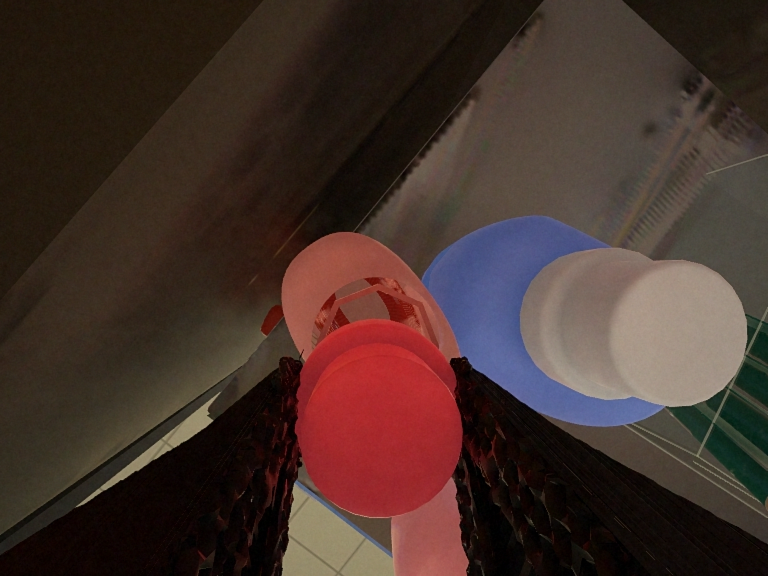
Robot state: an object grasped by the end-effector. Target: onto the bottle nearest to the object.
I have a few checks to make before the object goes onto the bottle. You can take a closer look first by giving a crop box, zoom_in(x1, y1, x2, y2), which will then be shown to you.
zoom_in(230, 190, 560, 520)
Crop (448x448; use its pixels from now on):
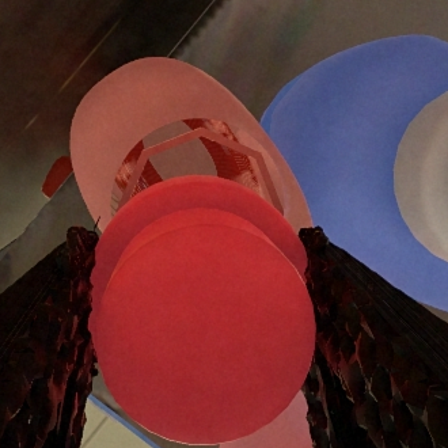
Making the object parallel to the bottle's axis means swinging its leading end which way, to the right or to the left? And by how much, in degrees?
0 degrees
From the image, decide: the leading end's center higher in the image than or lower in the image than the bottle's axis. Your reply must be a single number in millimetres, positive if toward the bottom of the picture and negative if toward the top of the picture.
11.1
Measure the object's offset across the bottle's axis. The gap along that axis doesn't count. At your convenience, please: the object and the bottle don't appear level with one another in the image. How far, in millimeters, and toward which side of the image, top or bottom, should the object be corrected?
Toward the top, 11.1 mm
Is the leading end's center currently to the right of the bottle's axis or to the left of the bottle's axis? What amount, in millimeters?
Left, 0.9 mm
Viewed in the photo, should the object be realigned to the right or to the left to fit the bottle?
Right
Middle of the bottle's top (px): (200, 211)
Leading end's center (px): (197, 279)
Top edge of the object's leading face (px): (197, 174)
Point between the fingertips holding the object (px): (198, 262)
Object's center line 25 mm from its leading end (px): (206, 331)
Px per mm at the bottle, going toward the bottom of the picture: 5.5
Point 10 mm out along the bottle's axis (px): (204, 220)
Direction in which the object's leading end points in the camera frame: [-0.07, 0.01, 1.00]
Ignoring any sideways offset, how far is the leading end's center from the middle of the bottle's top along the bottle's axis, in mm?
Can't tell exactly from nearly end-on: probably 3 to 14 mm. A look from the side would help.
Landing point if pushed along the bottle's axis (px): (195, 272)
